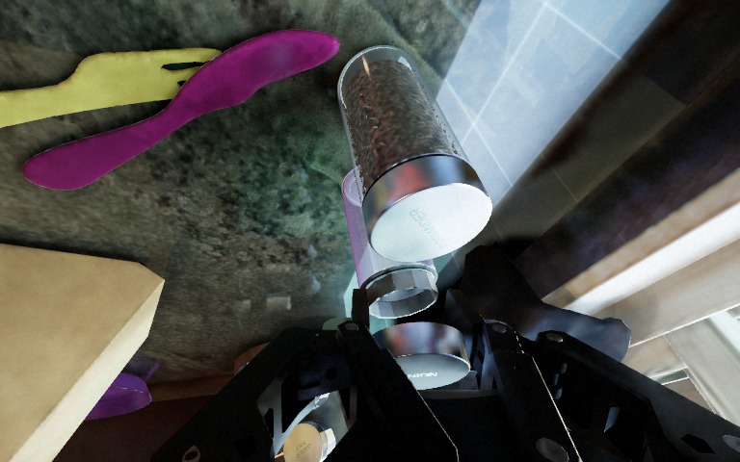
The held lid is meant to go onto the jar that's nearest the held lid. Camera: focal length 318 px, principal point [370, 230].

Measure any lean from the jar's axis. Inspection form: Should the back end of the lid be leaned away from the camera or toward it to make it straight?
The back end should be leaned 8° away from the camera.
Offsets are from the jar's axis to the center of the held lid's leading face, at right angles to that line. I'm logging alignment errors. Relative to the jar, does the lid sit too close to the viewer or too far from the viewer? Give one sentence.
It sits too close to the viewer.
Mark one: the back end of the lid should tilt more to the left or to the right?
right
